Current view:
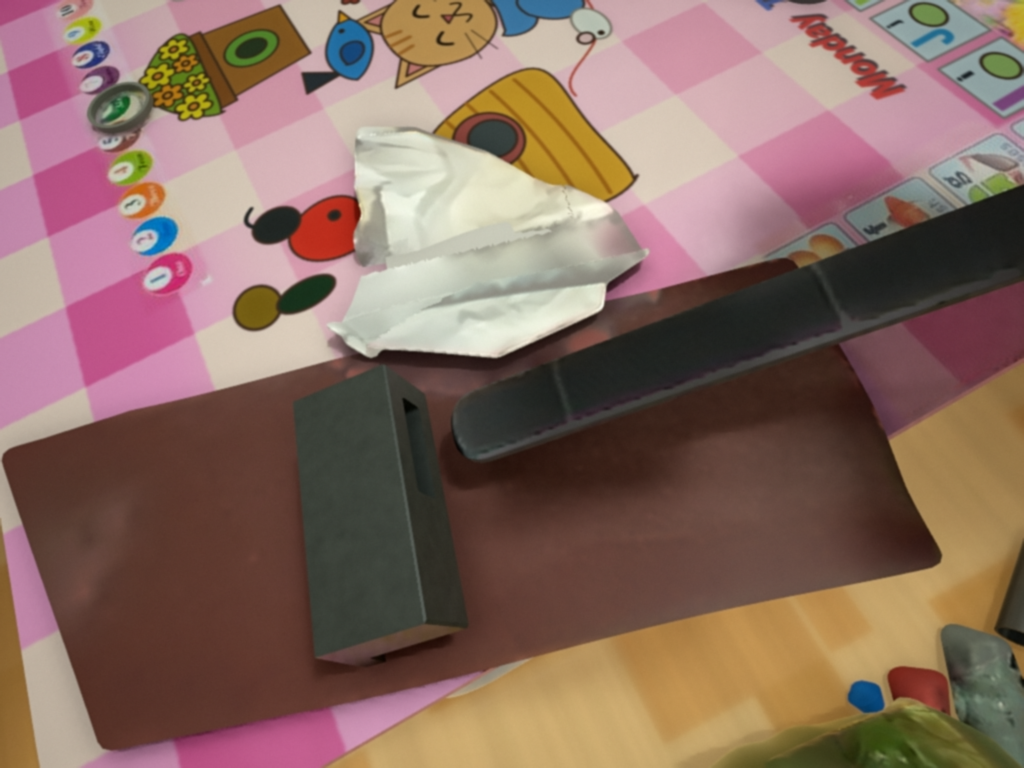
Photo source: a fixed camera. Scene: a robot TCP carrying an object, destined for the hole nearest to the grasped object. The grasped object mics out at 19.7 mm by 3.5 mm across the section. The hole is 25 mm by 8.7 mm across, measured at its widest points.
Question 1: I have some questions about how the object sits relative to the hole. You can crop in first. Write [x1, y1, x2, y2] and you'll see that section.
[340, 270, 690, 620]
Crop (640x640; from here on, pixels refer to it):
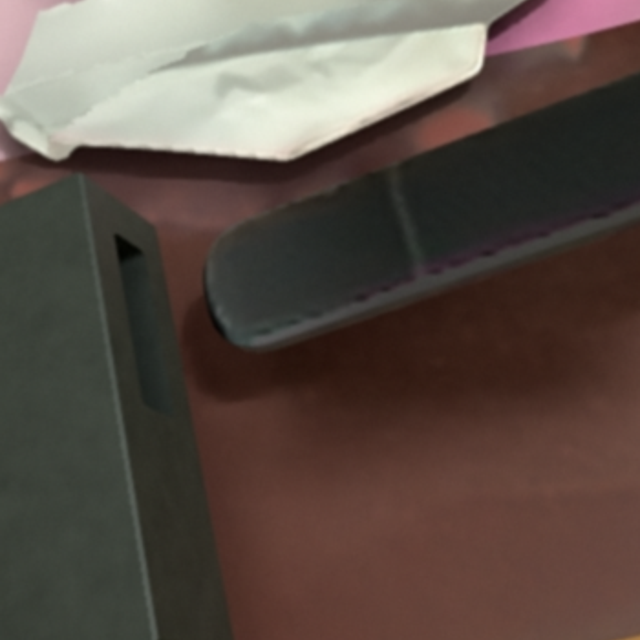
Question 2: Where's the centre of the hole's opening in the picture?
x=143, y=324
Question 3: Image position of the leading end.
x=209, y=300
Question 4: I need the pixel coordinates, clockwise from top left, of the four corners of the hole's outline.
x=113, y=231, x=144, y=252, x=174, y=419, x=142, y=404
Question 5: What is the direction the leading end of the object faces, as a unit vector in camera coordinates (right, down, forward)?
[-0.89, 0.33, 0.30]
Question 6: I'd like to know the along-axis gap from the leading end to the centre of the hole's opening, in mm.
4
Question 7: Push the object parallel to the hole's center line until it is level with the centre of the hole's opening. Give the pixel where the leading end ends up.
x=185, y=309
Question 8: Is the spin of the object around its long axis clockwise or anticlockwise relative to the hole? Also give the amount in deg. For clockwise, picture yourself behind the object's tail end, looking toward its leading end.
2° anticlockwise
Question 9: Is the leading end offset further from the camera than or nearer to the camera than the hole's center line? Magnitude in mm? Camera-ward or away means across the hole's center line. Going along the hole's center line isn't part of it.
17 mm further
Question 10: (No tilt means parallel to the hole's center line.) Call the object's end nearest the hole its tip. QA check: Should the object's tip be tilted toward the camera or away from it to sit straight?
The tip should be tilted 4° toward the camera.
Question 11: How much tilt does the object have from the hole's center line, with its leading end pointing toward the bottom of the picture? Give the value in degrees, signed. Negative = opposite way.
-1
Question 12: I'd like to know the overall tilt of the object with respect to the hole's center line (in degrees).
4
